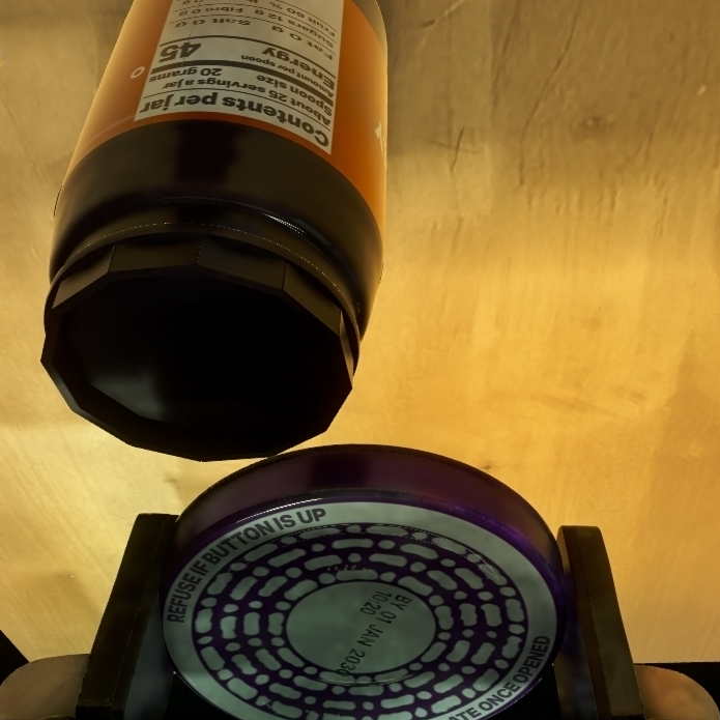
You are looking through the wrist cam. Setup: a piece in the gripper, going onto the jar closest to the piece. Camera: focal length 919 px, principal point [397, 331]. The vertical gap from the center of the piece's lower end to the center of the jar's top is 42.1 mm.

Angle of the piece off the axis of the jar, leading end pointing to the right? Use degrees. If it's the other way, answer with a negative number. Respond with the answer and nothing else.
1

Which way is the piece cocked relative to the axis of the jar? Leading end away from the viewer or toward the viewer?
away

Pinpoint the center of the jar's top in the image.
[199, 375]

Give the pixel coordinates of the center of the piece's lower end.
[362, 587]

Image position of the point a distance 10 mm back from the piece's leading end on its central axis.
[360, 639]

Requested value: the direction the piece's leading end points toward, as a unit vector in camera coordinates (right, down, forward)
[-0.01, -0.59, 0.81]

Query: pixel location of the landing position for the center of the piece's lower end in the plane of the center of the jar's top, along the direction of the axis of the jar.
[367, 391]
